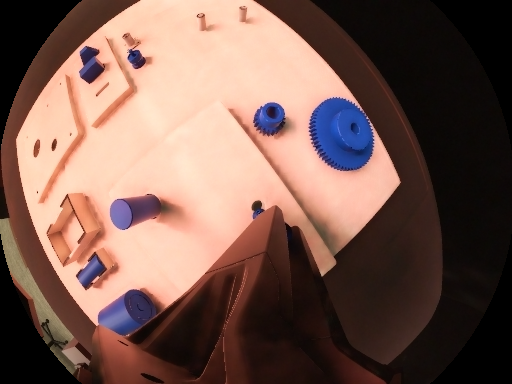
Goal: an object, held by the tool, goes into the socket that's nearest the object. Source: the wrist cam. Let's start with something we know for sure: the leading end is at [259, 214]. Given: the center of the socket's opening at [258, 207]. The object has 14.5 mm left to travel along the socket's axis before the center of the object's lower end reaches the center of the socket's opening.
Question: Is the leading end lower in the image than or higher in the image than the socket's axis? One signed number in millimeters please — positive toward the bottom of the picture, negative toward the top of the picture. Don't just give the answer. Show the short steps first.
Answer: Leading end at [259, 214], socket at [258, 207]
Gap along the axis ≈ 14.5 mm
Pushed straight in, it lands at [256, 211]
Its miss has a component of 3.9 px toward the bottom of the picture
Scale that way ≈ 1.55 px/mm
Offset = 3.9 / 1.55 = 2.5 mm
=> 2.5
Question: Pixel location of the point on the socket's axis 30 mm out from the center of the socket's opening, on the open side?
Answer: [267, 214]
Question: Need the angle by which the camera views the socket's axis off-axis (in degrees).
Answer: 10 degrees
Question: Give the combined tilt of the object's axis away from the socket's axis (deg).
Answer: 14 degrees
